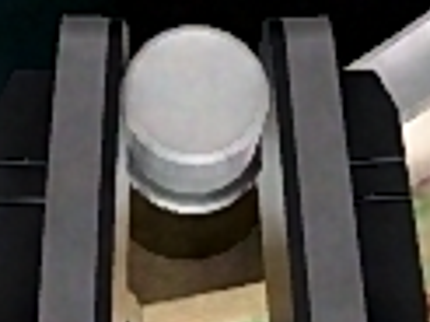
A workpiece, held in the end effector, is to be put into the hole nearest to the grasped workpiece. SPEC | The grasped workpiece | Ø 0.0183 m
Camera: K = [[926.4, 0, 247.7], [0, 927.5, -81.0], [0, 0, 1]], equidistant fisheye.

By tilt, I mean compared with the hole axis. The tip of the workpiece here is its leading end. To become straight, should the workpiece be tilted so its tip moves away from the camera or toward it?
It should be tilted so its tip moves toward the camera.
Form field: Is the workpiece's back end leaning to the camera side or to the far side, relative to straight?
The back end leans 7.6° to the camera side.
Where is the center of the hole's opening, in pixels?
(187, 182)
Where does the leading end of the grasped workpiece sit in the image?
(191, 139)
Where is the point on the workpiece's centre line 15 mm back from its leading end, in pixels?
(194, 103)
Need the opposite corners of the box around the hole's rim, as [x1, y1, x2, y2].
[105, 108, 268, 260]
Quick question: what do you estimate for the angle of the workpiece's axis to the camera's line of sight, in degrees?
15.1 deg
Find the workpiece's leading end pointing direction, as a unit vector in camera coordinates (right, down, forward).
[-0.08, 0.48, 0.87]
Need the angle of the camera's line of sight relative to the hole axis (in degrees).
20.0 deg
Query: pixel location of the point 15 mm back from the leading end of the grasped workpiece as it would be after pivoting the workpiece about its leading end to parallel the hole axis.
(195, 85)
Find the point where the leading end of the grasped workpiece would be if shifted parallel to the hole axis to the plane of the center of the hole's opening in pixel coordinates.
(189, 180)
